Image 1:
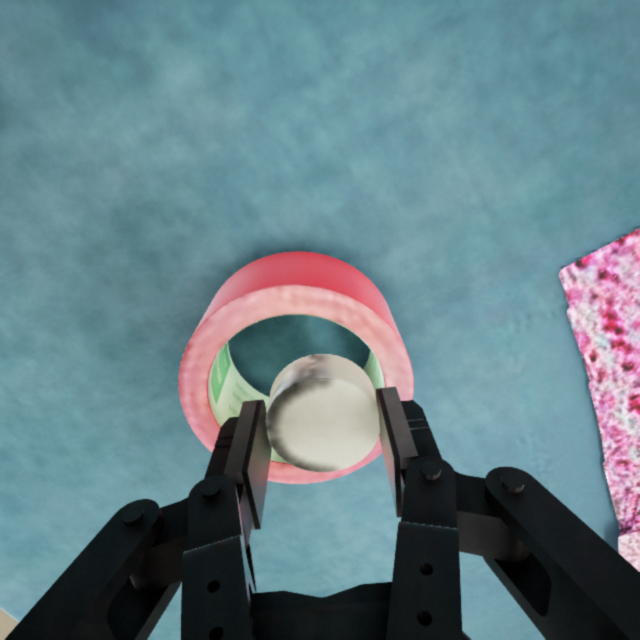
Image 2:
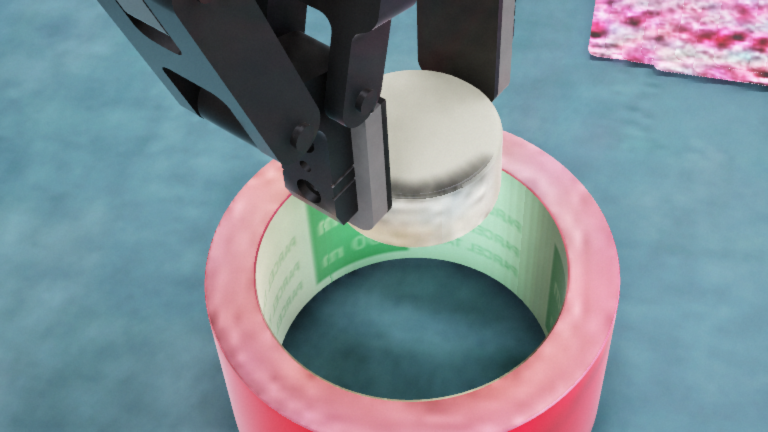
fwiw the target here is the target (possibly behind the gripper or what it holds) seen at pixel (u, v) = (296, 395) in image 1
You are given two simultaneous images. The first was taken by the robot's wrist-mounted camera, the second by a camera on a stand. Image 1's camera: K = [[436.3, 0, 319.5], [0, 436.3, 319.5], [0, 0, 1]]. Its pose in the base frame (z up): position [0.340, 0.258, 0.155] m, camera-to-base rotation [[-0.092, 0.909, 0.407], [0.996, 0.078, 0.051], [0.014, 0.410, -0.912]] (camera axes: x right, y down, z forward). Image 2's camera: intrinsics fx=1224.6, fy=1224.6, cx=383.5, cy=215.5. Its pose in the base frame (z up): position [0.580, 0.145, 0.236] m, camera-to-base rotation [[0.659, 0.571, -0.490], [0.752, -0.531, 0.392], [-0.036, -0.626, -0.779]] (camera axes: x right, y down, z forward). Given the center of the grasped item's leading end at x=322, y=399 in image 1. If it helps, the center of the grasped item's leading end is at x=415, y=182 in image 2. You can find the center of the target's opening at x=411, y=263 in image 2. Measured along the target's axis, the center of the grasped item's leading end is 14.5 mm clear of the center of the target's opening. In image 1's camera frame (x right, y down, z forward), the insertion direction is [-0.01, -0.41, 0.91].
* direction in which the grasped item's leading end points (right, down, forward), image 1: [-0.01, -0.39, 0.92]
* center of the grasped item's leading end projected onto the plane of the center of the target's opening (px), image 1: x=321, y=379
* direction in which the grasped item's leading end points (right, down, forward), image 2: [0.05, 0.63, 0.77]
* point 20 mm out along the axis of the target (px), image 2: x=409, y=211

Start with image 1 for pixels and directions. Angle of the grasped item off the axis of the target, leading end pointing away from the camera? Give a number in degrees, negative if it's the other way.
1

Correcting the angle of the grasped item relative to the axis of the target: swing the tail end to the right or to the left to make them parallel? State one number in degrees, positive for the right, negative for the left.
0
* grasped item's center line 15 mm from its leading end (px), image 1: x=323, y=423
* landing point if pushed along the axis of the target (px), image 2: x=416, y=220

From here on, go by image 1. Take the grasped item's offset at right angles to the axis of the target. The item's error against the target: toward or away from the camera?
Toward
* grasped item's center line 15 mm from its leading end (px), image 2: x=413, y=139
